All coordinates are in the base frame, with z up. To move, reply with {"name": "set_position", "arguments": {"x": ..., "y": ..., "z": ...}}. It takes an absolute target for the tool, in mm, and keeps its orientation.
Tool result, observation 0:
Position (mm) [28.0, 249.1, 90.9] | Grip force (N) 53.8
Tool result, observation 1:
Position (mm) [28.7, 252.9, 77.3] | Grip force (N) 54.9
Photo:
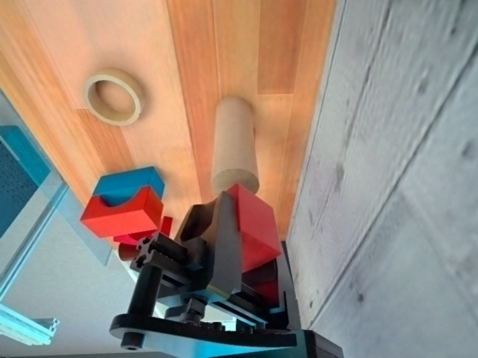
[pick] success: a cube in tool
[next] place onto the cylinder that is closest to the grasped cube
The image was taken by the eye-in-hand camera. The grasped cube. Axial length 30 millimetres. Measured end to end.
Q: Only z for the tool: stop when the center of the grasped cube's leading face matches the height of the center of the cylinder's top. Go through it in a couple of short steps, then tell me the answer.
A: Now at [28.7, 252.9, 77.3]
Move by [0.0, 0.0, -14.0]
x: 28.7 + 0.0 = 28.7
y: 252.9 + 0.0 = 252.9
z: 77.3 - 14.0 = 63.3
Answer: {"name": "set_position", "arguments": {"x": 28.7, "y": 252.9, "z": 63.3}}

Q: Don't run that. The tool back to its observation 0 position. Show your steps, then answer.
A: Now at [28.7, 252.9, 77.3]
Move by [-0.7, -3.8, 13.6]
x: 28.7 - 0.7 = 28.0
y: 252.9 - 3.8 = 249.1
z: 77.3 + 13.6 = 90.9
Answer: {"name": "set_position", "arguments": {"x": 28.0, "y": 249.1, "z": 90.9}}
